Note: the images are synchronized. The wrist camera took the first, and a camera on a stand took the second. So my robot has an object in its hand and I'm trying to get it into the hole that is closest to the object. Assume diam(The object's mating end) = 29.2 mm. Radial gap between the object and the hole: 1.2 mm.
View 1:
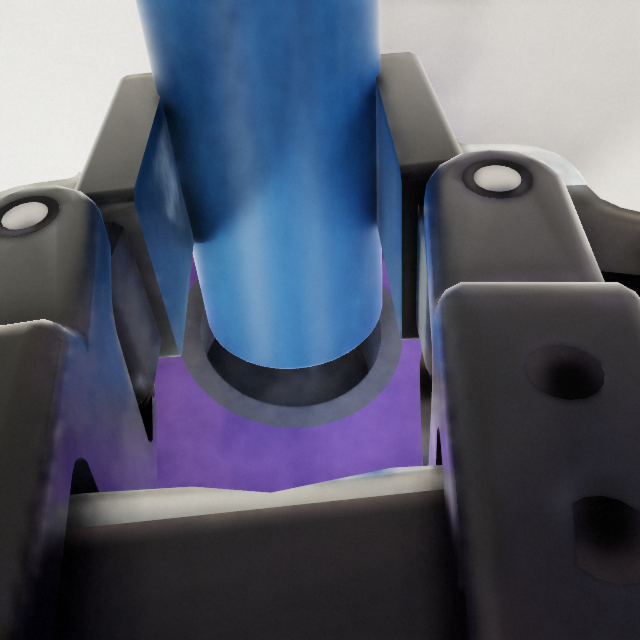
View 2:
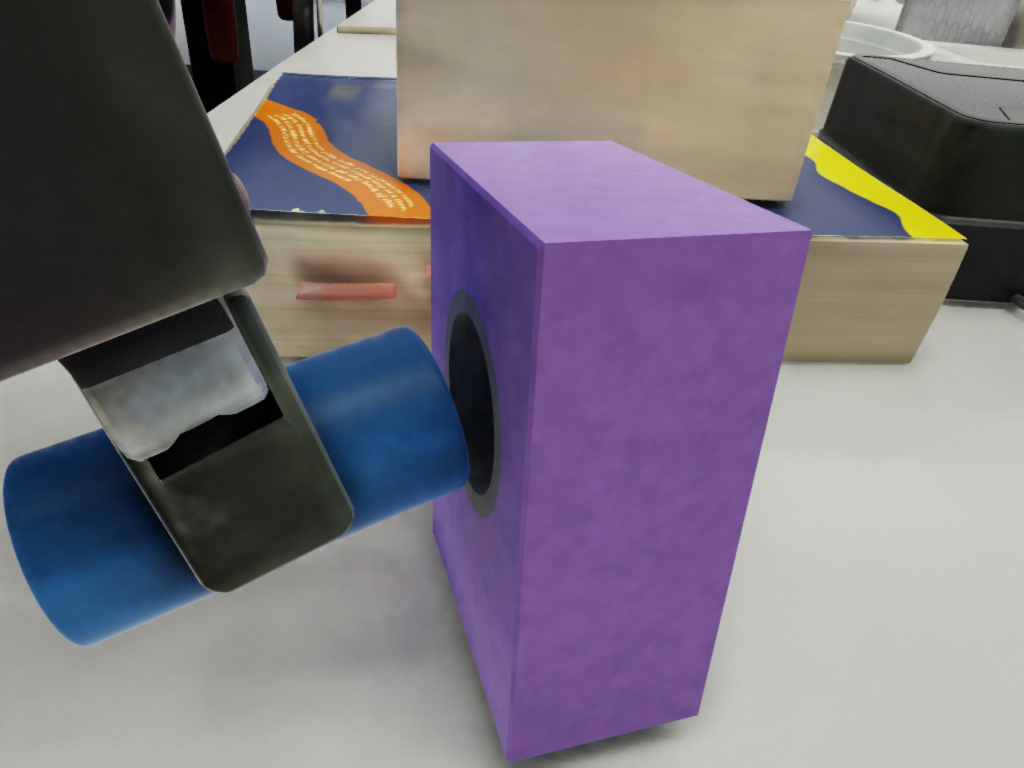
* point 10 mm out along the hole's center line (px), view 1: (295, 291)
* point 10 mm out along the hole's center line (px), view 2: (411, 410)
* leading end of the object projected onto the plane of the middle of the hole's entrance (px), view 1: (293, 327)
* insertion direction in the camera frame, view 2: [0.96, -0.10, 0.28]
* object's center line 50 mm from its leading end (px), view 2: (125, 523)
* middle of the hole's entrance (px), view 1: (291, 326)
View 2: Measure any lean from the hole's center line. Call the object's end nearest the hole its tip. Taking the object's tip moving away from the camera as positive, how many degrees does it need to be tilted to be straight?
-2.5°
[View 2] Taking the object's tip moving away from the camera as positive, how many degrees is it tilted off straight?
2.5°
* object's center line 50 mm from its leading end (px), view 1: (260, 4)
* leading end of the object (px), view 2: (435, 405)
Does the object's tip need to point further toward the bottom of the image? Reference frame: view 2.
Yes
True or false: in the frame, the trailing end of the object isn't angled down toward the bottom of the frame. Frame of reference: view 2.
False
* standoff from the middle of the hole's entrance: 5.9 mm
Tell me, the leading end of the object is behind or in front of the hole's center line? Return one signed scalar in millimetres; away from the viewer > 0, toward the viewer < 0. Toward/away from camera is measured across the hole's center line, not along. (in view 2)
+0.1
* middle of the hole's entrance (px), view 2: (469, 403)
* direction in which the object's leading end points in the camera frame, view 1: [0.06, 0.73, 0.68]
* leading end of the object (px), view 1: (295, 308)
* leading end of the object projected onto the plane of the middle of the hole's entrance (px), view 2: (469, 401)
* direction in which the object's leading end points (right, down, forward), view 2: [0.89, -0.34, 0.32]
